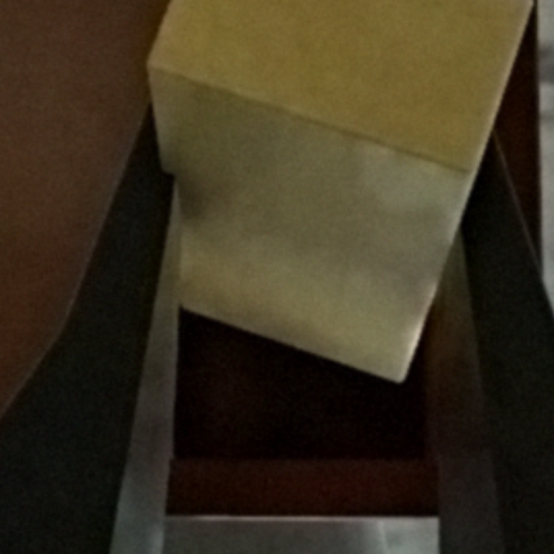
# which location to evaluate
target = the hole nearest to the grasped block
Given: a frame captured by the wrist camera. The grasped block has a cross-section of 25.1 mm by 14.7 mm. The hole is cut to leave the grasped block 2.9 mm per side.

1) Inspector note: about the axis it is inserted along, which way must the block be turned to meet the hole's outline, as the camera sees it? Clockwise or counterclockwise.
counterclockwise
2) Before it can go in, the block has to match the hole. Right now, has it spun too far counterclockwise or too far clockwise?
clockwise
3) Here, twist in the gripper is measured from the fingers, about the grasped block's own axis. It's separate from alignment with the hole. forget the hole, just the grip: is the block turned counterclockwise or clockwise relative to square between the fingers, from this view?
clockwise
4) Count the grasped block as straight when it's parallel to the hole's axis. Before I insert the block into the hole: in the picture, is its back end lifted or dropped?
Lifted
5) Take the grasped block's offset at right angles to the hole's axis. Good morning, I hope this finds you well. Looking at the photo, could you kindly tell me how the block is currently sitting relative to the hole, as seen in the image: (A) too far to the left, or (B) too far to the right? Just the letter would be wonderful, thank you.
B
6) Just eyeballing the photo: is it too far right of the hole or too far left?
It's too far right.
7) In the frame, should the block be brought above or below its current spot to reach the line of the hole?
Below
